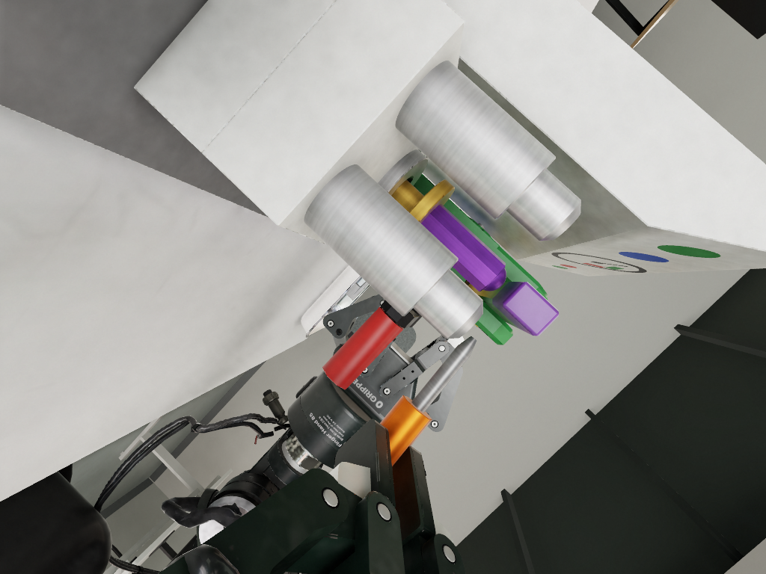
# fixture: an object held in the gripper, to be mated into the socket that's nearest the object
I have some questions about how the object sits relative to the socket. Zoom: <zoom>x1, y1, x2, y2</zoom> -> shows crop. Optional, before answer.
<zoom>420, 290, 540, 410</zoom>
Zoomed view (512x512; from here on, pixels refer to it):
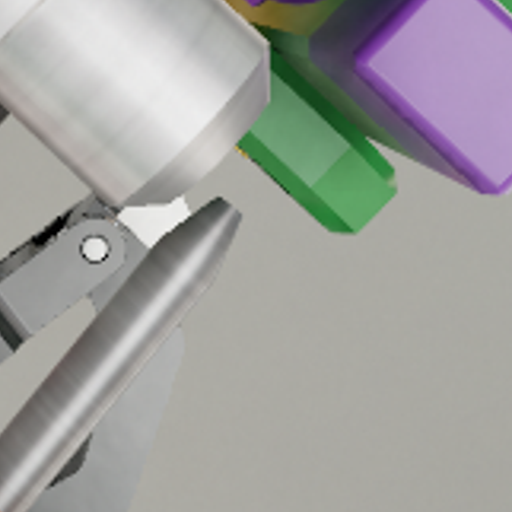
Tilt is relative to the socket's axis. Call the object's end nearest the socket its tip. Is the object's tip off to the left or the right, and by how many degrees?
The left, 4.9°
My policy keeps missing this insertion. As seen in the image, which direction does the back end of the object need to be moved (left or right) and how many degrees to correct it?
Left, 4.9 degrees
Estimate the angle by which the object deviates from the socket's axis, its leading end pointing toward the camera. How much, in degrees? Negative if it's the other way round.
-4.2
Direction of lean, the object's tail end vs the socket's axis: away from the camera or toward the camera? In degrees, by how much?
toward, 4.2 degrees
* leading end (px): [230, 205]
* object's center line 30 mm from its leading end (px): [13, 472]
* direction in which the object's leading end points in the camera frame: [0.64, -0.77, 0.03]
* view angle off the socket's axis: 89.0 degrees
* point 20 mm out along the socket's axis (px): [87, 303]
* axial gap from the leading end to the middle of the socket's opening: 0.0044 m
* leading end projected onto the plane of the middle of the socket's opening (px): [265, 169]
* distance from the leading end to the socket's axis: 0.0078 m
